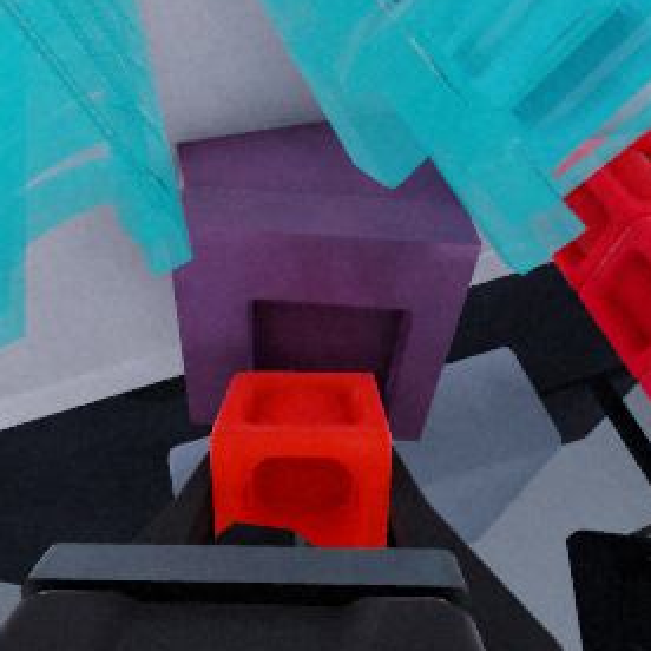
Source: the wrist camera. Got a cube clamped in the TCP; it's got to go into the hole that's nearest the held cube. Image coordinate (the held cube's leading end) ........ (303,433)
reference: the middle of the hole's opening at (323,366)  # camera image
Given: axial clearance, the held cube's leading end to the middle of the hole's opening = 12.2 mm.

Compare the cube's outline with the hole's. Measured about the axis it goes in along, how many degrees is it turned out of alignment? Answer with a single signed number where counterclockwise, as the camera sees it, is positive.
+4 degrees
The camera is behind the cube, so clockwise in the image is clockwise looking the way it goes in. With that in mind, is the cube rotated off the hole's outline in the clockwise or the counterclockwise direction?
It's rotated off in the counterclockwise direction.
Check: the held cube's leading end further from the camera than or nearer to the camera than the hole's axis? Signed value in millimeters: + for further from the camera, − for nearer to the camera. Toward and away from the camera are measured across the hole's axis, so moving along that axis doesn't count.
+19.3
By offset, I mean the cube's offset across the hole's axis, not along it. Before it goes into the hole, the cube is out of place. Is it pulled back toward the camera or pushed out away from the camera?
Pushed out
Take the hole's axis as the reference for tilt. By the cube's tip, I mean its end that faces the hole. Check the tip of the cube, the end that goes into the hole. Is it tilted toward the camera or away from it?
Away from it
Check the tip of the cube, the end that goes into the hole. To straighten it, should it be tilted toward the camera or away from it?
Toward the camera
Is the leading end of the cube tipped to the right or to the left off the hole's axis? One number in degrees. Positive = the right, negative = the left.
-1
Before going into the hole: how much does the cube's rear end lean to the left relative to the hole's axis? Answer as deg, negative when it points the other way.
-1
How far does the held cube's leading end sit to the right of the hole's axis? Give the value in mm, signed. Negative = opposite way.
-5.3
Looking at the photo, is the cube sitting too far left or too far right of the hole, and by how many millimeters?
Too far left, 5.3 mm
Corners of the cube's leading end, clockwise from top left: (234,370), (373,371), (368,491), (240,489)
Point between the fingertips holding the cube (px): (302,448)
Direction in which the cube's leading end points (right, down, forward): [0.06, -0.33, 0.94]
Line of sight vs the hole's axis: 43°
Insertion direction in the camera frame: [0.08, -0.66, 0.74]
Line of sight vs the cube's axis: 27°
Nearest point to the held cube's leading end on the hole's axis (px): (322,393)
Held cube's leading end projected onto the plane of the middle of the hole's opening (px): (305,405)
